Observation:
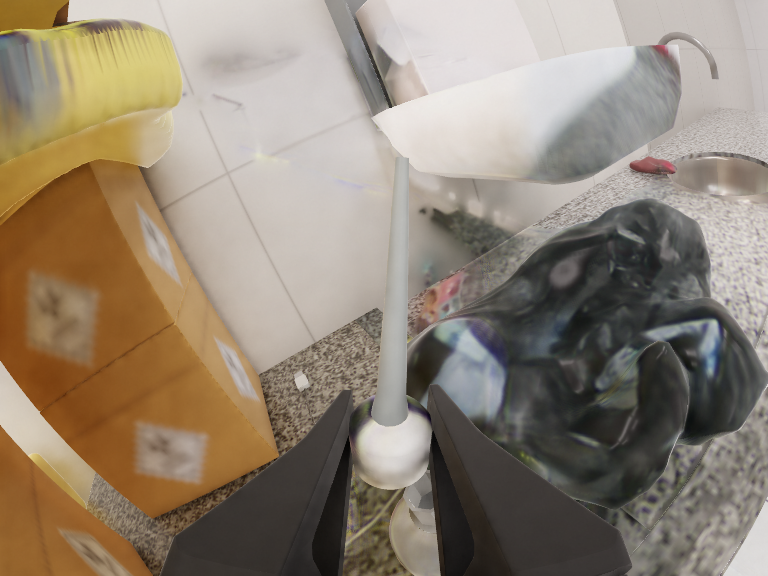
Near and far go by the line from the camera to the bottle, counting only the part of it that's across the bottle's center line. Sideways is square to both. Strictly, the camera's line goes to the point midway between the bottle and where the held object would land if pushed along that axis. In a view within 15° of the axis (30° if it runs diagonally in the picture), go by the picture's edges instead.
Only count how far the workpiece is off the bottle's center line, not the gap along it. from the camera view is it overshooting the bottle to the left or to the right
to the left
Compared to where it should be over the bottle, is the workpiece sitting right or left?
left
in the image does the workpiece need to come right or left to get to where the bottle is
right
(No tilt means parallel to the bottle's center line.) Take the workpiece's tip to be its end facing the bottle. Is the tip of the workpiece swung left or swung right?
It's swung left.
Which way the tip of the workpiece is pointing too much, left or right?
It points too much to the left.
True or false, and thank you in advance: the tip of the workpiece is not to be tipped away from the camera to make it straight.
True
